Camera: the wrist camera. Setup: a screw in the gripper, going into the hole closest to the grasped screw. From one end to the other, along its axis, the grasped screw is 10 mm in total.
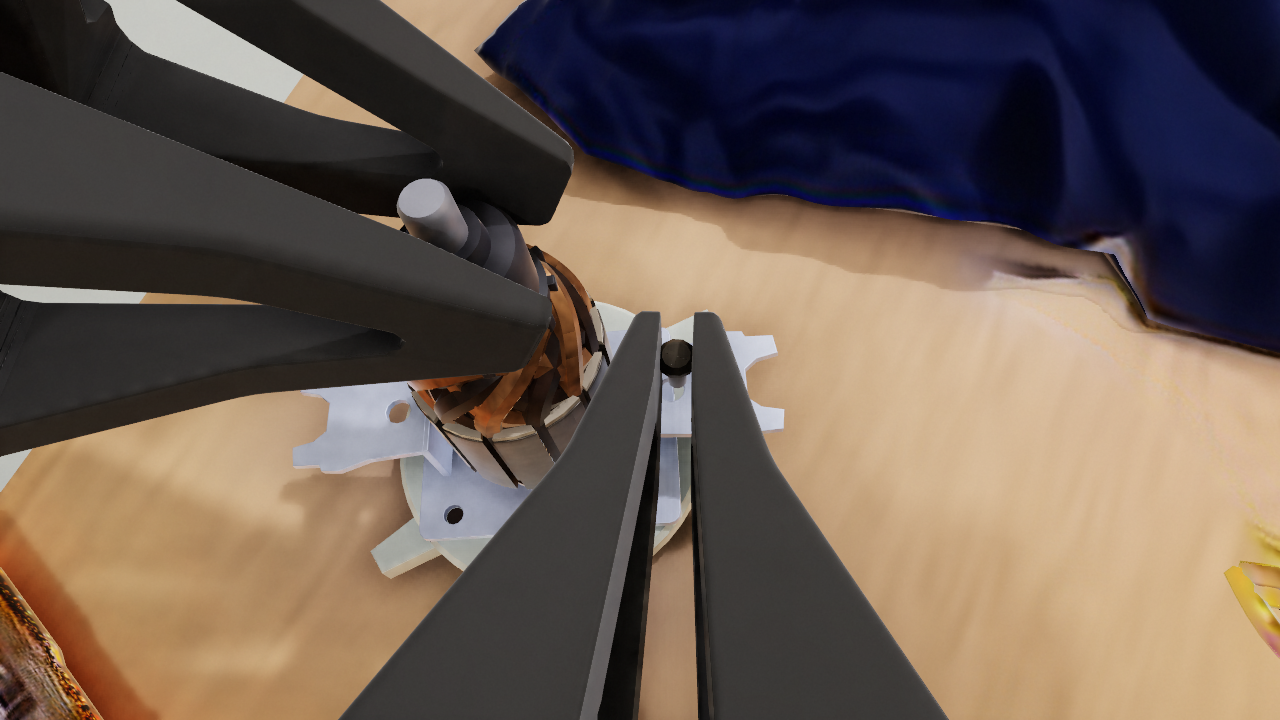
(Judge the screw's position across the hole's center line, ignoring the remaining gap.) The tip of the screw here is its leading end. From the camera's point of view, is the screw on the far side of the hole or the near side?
The near side

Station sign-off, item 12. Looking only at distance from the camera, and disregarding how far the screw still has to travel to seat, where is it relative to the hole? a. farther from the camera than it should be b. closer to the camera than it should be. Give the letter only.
b

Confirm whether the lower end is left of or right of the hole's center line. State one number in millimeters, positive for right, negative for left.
1.2

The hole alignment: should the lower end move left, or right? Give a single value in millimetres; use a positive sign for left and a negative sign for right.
1.2

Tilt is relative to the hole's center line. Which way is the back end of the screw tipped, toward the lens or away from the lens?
Toward the lens

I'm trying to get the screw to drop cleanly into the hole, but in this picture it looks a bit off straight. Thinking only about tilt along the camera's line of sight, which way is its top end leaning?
Toward the camera

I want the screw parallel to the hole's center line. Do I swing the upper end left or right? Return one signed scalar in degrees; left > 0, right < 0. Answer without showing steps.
3

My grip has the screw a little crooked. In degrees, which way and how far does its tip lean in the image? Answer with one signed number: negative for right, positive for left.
3°

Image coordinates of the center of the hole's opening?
(671, 389)

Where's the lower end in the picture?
(677, 380)

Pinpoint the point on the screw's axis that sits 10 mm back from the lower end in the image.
(676, 354)

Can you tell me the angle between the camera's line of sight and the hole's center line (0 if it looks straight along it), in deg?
24°

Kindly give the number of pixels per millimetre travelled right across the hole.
6.2

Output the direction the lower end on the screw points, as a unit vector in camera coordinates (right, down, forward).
[0.06, 0.38, 0.92]

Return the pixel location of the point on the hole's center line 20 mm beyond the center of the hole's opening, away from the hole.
(659, 332)

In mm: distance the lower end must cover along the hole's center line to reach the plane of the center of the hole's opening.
12.8 mm

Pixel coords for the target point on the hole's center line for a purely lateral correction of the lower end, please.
(664, 354)

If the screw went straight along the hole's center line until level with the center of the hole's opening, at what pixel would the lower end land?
(683, 413)

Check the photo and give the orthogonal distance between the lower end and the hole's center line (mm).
4.8 mm
